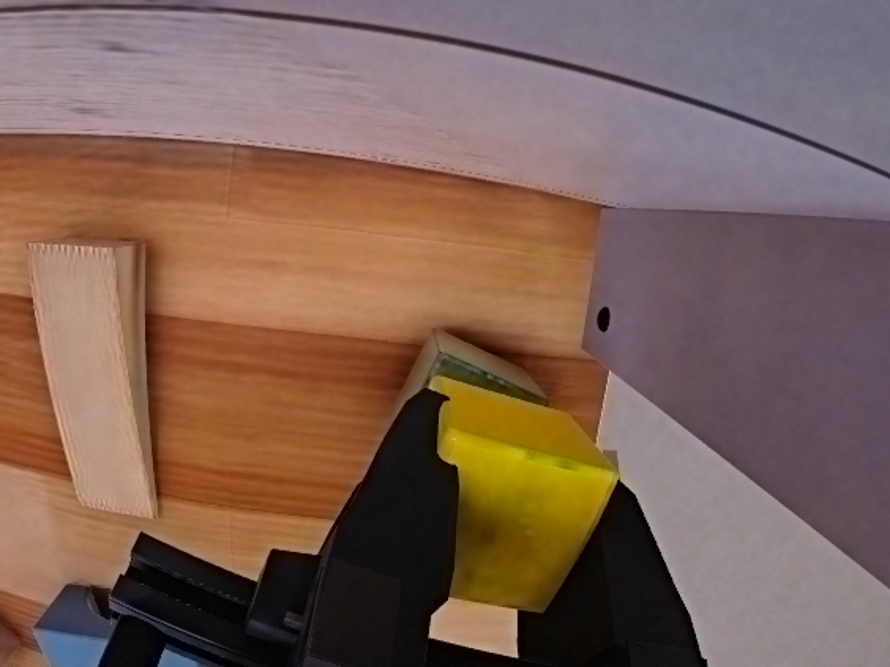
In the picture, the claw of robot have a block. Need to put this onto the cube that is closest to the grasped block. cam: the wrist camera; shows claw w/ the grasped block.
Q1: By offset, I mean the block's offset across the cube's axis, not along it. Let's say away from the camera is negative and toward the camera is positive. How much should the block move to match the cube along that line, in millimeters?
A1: -3.9 mm
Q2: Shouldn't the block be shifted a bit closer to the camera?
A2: No
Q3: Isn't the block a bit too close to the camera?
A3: Yes
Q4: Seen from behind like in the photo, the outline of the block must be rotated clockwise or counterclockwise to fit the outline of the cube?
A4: clockwise
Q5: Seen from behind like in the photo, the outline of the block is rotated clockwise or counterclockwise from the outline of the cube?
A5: counterclockwise
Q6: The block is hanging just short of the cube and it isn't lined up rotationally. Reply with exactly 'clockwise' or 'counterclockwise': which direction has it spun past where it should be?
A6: counterclockwise
